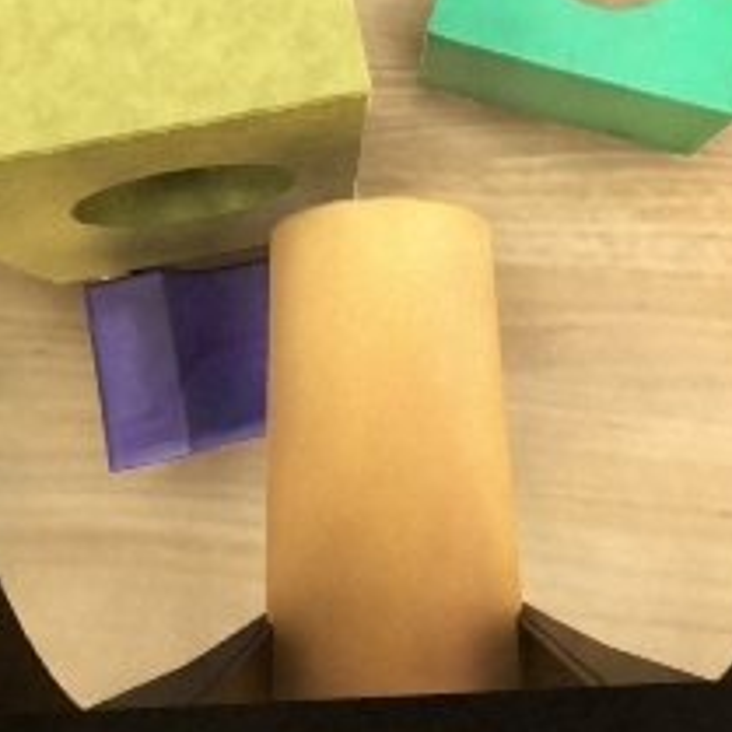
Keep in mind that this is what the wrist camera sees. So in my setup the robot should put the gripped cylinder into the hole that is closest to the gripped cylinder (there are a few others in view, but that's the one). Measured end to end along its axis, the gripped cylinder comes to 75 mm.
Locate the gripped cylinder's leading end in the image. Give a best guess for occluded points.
[379, 230]

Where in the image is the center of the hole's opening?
[186, 197]

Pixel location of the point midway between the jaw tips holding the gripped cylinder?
[389, 633]

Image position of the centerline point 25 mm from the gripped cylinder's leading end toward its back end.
[382, 377]

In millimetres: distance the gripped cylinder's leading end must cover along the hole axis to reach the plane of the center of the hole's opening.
14.3 mm

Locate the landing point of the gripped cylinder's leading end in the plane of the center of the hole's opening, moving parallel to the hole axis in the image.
[363, 153]

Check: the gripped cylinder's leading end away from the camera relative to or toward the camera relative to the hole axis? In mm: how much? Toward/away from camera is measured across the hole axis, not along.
Hard to tell from this view: somewhere between 18.0 mm toward and 6.0 mm toward. A closer look or another angle would help.

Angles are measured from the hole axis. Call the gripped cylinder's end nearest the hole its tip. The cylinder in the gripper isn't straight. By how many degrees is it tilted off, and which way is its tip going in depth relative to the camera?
7°, tip away from the camera

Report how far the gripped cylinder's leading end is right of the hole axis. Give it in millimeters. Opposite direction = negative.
32.8

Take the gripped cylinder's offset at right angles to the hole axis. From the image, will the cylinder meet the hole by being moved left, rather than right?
Yes

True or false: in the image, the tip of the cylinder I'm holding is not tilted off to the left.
True

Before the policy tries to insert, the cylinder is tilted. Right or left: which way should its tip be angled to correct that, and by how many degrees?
Left, 11 degrees
